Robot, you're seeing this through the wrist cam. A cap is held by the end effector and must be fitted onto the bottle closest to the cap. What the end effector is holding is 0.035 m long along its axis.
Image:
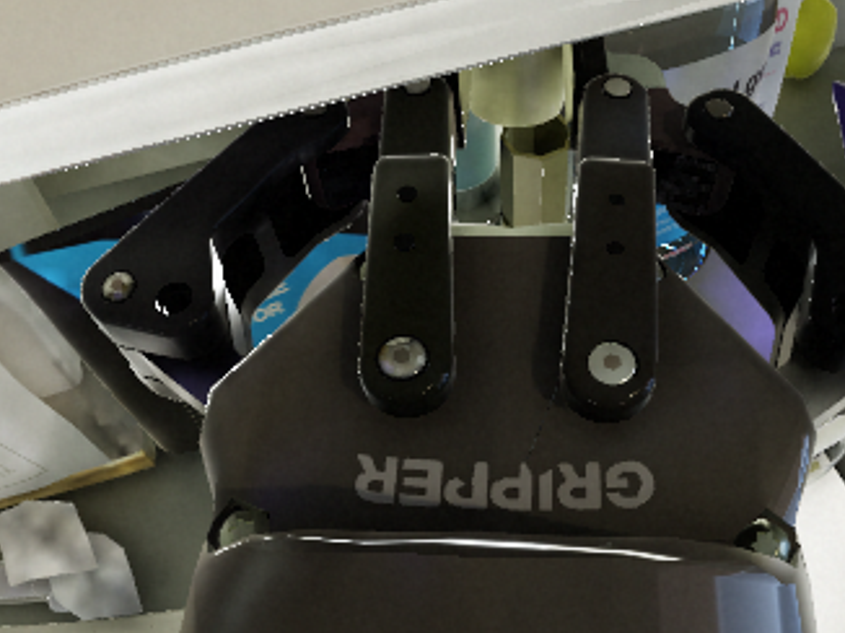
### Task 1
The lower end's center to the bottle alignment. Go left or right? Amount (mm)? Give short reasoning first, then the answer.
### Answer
Lower end at (515, 105), bottle at (537, 133)
Gap along the axis ≈ 11.7 mm
Pushed straight on, it lands at (516, 138)
Its miss has a component of 21.0 px left
Scale that way ≈ 3.68 px/mm
Offset = 21.0 / 3.68 = 5.7 mm
=> right, 5.7 mm
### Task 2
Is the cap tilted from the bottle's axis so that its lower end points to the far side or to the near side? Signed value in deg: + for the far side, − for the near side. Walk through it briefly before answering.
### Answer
If it were straight, the cap would be seen about 50° from end-on
It's seen about 62° from end-on
Its back end leans 62 - 50 = 12° to the far side, so its lower end points to the near side
=> -12
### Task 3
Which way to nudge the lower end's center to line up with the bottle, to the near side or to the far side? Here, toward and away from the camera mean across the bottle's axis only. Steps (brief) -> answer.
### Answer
Lower end at (515, 105), bottle at (537, 133)
Gap along the axis ≈ 11.7 mm
Pushed straight on, it lands at (516, 138)
Its miss has a component of 4.8 px to the near side
Scale that way ≈ 2.48 px/mm
Offset = 4.8 / 2.48 = 1.9 mm
=> far side
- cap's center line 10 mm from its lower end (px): (516, 70)
